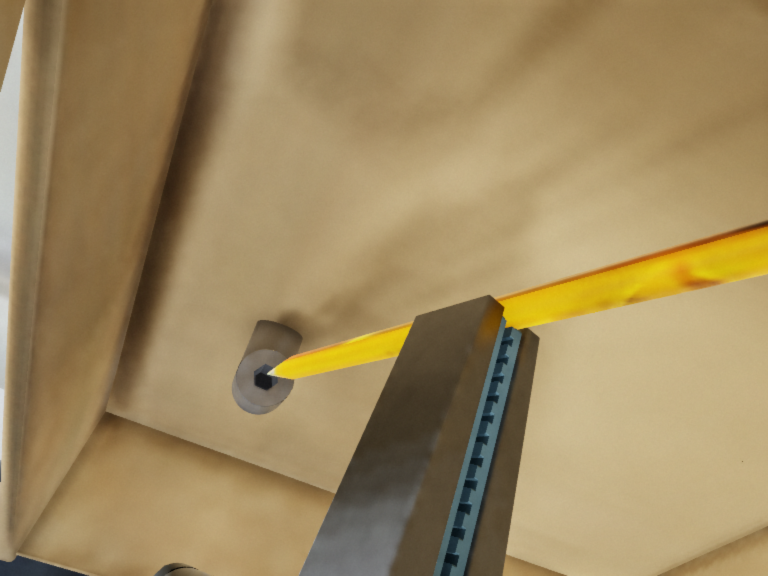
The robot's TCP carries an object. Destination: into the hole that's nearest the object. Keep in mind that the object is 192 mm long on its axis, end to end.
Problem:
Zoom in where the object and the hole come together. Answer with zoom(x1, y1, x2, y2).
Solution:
zoom(230, 340, 330, 440)
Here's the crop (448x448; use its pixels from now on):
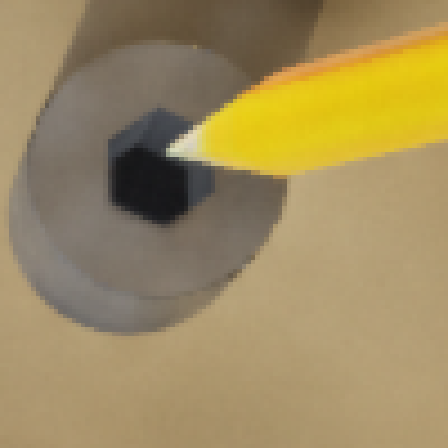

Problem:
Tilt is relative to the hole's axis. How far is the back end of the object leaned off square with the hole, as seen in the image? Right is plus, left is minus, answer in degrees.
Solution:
19°

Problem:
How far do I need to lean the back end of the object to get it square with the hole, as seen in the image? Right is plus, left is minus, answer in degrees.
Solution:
-19°

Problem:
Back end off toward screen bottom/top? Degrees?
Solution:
Toward screen bottom, 4°

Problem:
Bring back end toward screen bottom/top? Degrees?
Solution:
Toward screen top, 4°
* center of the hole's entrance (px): x=160, y=166
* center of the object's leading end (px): x=168, y=151
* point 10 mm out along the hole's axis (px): x=177, y=140
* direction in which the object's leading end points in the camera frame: [-0.60, 0.23, 0.76]
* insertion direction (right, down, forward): [-0.32, 0.35, 0.88]

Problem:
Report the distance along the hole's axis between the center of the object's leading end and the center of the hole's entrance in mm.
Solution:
Unclear from nearly end-on: about 0 to 13 mm. A look from the side would help.
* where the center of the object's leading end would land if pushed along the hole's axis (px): x=159, y=167
